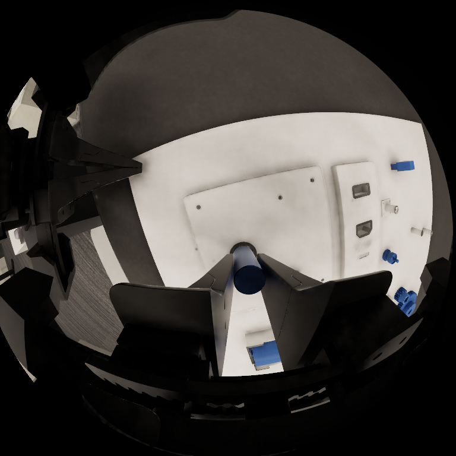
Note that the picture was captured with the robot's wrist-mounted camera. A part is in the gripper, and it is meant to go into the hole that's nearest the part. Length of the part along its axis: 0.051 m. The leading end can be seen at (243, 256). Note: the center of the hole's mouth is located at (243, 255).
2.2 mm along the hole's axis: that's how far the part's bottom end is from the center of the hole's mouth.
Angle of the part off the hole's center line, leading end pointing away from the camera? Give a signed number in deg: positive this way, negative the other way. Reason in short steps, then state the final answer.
If it were straight, the part would be seen about 23° from end-on
It's seen about 16° from end-on
Its tail end leans 23 - 16 = 7° closer to the camera, so its leading end points farther from the camera
Answer: 7
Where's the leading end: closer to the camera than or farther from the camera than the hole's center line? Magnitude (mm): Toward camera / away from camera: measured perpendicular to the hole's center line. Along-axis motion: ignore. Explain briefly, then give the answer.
Leading end at (243, 256), hole at (243, 255)
Gap along the axis ≈ 2.2 mm
Pushed straight in, it lands at (242, 254)
Its miss has a component of 0.1 px closer to the camera
Scale that way ≈ 1.17 px/mm
Offset = 0.1 / 1.17 = 0.1 mm
Answer: closer, 0.1 mm
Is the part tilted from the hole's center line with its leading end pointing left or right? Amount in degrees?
left, 2°
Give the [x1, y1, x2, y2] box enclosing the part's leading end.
[232, 245, 253, 265]
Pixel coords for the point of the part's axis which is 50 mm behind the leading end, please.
(250, 281)
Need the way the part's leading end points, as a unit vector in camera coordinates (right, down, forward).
[0.01, -0.09, 1.00]
